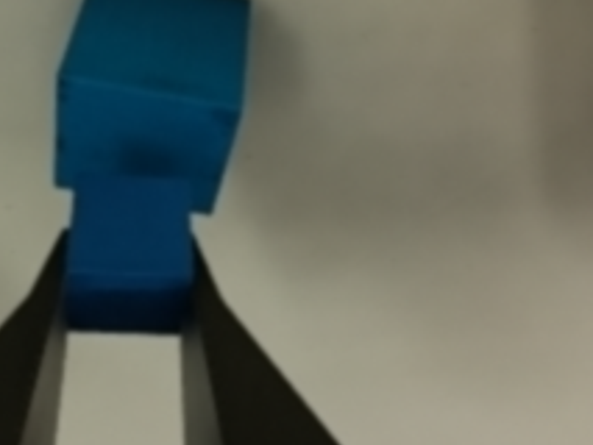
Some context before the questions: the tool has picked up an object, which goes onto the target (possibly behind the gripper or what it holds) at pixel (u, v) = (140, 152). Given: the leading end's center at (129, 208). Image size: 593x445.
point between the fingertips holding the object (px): (132, 248)
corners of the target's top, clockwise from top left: (54, 75), (244, 109), (212, 218), (52, 189)
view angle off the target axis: 51°
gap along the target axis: 18.1 mm
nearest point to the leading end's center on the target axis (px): (129, 204)
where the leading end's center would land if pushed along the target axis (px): (139, 157)
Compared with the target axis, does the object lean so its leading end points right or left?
left
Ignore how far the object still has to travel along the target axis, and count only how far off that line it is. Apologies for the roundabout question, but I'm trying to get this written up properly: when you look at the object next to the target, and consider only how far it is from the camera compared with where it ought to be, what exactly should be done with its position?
Move it closer to the camera
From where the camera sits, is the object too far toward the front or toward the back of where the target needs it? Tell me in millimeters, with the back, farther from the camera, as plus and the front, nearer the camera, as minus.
+2.0 mm
